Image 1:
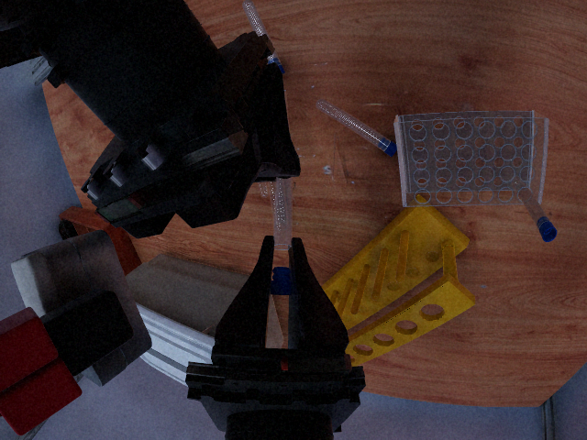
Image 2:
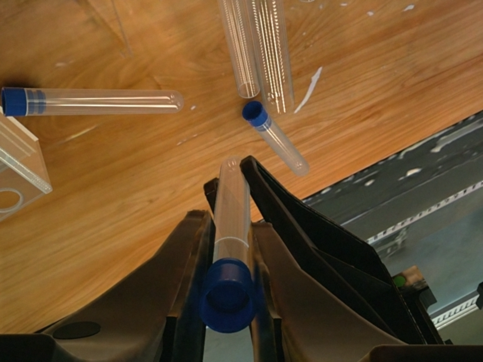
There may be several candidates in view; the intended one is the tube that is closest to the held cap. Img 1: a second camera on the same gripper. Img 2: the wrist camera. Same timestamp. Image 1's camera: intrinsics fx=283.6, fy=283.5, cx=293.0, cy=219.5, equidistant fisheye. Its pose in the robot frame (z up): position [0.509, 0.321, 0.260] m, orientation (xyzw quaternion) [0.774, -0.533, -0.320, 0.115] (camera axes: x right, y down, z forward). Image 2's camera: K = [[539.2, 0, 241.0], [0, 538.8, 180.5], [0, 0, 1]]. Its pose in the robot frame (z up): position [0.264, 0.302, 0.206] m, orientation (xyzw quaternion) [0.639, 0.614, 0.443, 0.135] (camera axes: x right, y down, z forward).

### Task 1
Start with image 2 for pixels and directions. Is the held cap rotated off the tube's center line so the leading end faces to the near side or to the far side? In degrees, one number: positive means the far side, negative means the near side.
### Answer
6

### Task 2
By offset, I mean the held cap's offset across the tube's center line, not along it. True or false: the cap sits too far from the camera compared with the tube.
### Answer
False
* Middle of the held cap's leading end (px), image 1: (281,267)
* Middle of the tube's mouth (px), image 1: (282,247)
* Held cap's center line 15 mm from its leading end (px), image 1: (280,291)
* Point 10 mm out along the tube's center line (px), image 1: (281,262)
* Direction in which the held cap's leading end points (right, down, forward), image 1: [0.02, -0.96, 0.29]
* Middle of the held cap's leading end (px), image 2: (229,275)
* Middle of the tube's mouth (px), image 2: (230,256)
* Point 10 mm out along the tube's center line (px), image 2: (229,275)
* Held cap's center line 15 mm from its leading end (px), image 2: (227,303)
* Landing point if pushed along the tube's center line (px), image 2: (230,251)
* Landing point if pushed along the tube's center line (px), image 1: (282,248)
